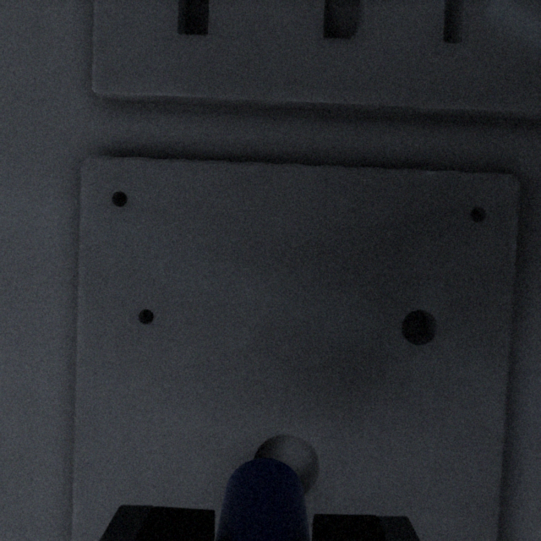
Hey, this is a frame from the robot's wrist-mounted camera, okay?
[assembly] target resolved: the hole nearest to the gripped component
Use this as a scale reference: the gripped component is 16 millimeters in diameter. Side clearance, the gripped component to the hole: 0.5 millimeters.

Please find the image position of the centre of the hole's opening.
(286, 467)
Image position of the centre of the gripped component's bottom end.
(264, 495)
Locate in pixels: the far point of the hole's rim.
(287, 500)
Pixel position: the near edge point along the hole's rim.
(285, 434)
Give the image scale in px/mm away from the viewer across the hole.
3.8
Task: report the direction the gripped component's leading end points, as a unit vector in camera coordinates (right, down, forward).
[0.00, -0.05, 1.00]
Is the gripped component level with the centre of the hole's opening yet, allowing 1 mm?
no
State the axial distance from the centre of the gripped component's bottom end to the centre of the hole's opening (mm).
29.3 mm
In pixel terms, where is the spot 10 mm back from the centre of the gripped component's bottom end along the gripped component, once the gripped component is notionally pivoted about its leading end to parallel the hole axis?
(264, 521)
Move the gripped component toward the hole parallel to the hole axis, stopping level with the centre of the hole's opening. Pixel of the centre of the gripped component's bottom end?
(265, 442)
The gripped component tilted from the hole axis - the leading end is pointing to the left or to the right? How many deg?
right, 1 degree
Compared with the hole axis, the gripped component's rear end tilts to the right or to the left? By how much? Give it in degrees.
left, 1 degree
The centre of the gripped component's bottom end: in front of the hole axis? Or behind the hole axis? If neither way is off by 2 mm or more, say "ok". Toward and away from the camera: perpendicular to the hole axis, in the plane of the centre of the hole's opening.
in front
